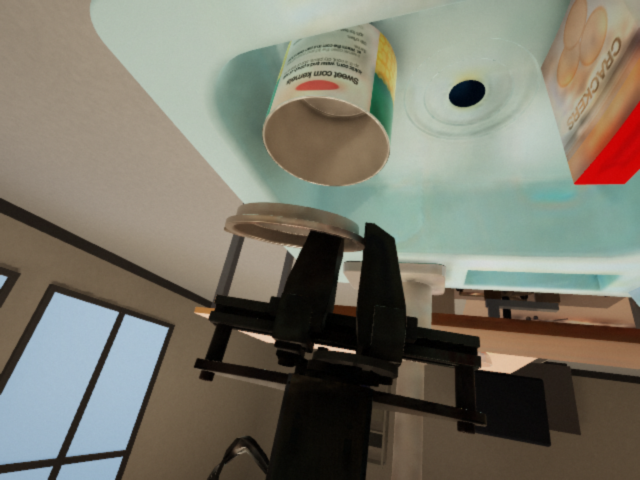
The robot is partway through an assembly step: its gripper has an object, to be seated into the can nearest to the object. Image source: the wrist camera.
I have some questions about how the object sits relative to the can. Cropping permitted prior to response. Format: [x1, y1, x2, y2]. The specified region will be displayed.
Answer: [200, 50, 470, 320]
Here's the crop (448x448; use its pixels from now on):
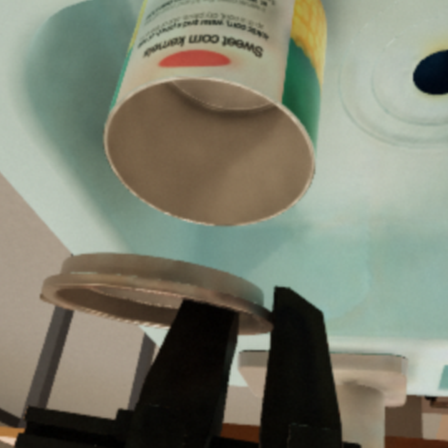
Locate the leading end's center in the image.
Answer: (164, 282)
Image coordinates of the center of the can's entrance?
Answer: (207, 164)
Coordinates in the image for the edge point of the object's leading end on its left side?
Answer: (63, 266)
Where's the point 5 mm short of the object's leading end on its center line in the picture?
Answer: (161, 300)
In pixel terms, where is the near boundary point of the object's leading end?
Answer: (169, 257)
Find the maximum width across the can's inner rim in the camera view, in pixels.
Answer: 205
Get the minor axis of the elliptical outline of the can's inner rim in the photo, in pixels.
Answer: 141
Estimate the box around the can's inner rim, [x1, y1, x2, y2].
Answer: [107, 79, 310, 224]
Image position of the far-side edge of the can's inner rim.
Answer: (194, 221)
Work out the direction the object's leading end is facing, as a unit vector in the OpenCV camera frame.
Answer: [0.14, -0.98, 0.16]
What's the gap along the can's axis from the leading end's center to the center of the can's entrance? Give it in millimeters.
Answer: 35 mm
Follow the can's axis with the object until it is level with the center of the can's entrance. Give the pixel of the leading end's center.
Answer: (185, 182)
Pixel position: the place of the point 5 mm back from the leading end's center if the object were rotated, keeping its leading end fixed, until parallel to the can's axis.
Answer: (160, 298)
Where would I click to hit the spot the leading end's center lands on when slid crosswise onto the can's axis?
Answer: (186, 268)
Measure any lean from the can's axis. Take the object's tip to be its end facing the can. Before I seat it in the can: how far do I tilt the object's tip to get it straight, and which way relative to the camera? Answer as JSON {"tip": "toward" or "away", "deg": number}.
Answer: {"tip": "away", "deg": 15.8}
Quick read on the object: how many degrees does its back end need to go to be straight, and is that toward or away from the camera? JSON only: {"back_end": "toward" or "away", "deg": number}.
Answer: {"back_end": "toward", "deg": 15.8}
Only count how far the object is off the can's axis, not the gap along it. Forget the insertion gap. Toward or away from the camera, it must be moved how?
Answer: Toward the camera
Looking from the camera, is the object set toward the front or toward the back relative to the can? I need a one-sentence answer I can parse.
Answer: It is set toward the back.
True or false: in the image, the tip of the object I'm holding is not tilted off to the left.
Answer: False
